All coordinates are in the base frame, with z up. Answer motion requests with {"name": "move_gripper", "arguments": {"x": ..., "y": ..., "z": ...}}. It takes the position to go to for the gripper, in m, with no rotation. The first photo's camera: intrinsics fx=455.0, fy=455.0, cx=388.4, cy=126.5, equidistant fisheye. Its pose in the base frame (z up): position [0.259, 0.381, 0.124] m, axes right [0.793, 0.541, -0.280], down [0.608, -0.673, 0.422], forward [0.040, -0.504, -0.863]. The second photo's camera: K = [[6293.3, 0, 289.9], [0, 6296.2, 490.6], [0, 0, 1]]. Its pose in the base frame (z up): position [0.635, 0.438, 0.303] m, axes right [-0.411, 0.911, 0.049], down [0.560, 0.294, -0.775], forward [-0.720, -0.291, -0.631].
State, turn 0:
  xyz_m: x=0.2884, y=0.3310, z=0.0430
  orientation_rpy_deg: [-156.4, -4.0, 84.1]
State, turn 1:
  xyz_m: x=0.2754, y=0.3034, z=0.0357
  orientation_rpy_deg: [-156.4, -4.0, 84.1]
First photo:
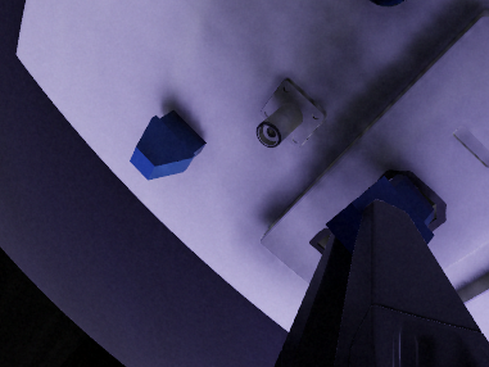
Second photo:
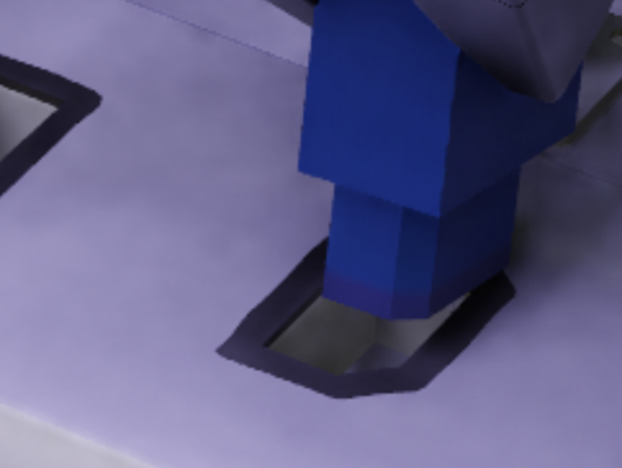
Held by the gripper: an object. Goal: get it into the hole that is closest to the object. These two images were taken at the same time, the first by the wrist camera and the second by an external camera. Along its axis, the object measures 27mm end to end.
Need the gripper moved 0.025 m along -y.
{"name": "move_gripper", "arguments": {"x": 0.2754, "y": 0.2784, "z": 0.0357}}
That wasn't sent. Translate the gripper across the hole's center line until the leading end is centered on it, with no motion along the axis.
{"name": "move_gripper", "arguments": {"x": 0.2764, "y": 0.3005, "z": 0.0357}}
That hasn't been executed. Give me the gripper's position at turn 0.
x=0.2884, y=0.3310, z=0.0430
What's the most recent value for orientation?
[-156.4, -4.0, 84.1]
